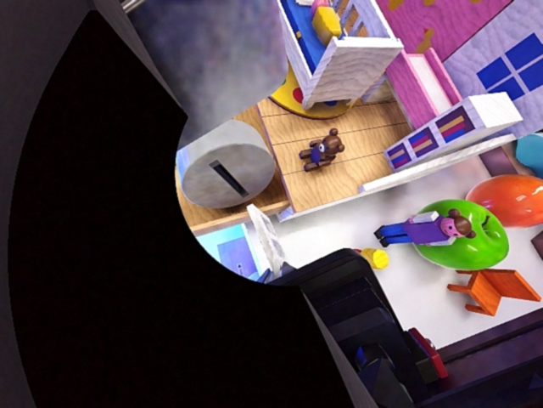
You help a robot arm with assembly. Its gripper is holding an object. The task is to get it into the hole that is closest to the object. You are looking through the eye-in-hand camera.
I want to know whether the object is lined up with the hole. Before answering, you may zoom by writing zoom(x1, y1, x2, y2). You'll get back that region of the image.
zoom(140, 100, 330, 290)
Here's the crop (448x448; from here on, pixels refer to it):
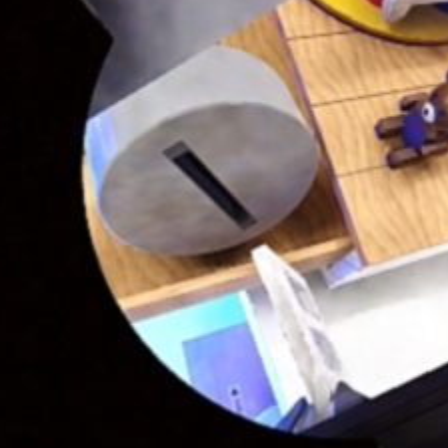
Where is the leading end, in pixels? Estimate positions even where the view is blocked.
(280, 266)
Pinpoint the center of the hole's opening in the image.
(217, 192)
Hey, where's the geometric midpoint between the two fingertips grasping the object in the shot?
(330, 403)
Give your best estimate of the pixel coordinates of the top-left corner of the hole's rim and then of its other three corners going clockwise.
(171, 159), (188, 150), (252, 217), (239, 225)
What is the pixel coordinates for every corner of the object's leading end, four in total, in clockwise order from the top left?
(249, 251), (264, 243), (304, 278), (293, 284)
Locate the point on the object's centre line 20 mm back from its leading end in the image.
(303, 319)
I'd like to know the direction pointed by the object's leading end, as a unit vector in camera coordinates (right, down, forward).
[-0.40, -0.83, 0.38]
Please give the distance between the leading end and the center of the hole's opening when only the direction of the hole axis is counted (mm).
25.5
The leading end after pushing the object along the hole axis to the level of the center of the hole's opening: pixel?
(257, 209)
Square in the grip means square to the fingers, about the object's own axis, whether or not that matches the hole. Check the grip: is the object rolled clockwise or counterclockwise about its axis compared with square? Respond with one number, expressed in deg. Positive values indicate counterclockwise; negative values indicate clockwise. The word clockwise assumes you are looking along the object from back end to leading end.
0
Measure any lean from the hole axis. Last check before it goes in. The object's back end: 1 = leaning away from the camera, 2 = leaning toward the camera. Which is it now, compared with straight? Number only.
1
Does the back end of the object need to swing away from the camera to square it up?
No
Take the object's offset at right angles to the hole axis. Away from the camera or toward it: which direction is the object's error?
Away from the camera.
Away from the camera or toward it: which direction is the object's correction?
Toward the camera.
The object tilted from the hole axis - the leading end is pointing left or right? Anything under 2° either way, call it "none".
none
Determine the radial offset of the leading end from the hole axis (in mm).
20.5
